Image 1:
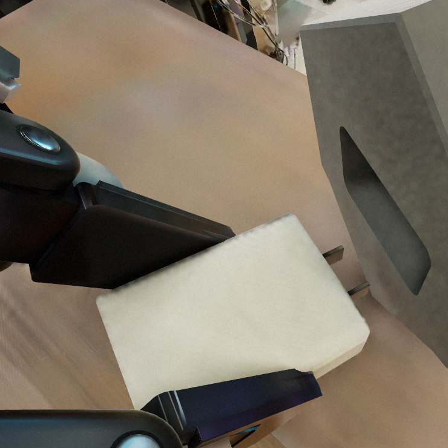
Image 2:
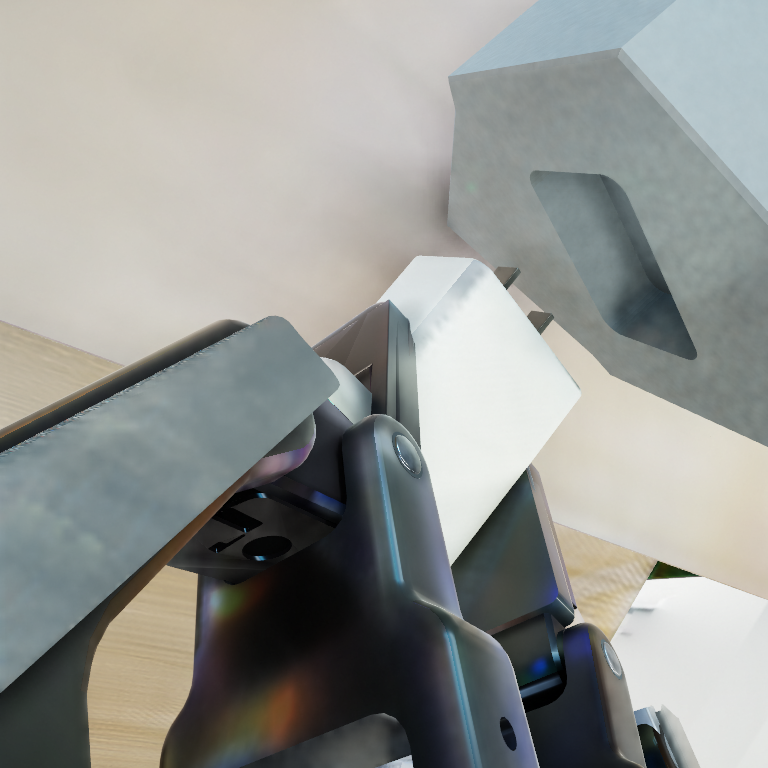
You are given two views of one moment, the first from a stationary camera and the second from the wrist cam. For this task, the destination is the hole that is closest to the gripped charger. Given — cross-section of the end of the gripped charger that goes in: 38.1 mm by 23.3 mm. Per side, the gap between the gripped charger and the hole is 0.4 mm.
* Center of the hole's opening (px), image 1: [379, 214]
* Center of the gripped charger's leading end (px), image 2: [526, 291]
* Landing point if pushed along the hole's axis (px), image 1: [381, 255]
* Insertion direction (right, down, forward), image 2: [0.75, -0.66, 0.08]
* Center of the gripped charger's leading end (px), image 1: [354, 269]
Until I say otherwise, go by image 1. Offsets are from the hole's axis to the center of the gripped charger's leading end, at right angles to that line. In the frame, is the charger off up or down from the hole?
down
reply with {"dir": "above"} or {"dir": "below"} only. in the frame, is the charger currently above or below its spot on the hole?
{"dir": "below"}
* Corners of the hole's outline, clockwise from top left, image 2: [522, 168], [618, 175], [703, 365], [608, 330]
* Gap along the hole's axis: 8.5 mm
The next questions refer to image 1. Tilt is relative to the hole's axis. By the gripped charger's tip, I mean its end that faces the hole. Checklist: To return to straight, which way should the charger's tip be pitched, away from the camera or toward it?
The tip should be pitched 11° toward the camera.
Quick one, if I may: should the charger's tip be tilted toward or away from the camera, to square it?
Toward
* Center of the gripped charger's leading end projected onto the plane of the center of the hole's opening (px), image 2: [558, 263]
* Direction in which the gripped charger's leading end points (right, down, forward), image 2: [0.62, -0.76, 0.18]
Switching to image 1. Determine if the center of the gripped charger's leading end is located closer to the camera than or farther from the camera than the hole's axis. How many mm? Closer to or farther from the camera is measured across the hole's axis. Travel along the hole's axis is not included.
Farther, 14.6 mm
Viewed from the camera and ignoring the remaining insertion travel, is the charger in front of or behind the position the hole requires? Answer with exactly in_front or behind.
behind
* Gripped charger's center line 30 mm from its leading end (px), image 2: [433, 409]
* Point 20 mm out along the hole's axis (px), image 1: [302, 251]
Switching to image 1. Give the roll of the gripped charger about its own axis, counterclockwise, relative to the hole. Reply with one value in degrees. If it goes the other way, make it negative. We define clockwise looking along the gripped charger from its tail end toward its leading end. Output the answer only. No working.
+1
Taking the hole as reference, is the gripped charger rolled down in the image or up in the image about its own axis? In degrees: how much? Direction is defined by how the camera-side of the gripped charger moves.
Up, 1°
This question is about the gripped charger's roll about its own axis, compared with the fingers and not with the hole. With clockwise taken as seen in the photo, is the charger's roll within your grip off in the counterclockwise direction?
No
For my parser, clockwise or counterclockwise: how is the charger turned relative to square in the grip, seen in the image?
clockwise
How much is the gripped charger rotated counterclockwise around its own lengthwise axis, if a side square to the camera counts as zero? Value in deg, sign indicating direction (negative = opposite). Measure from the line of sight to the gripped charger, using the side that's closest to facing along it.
+21
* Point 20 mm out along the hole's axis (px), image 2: [527, 342]
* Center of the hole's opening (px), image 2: [612, 266]
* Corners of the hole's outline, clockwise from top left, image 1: [338, 118], [434, 259], [415, 299], [344, 185]
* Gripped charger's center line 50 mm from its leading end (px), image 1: [173, 364]
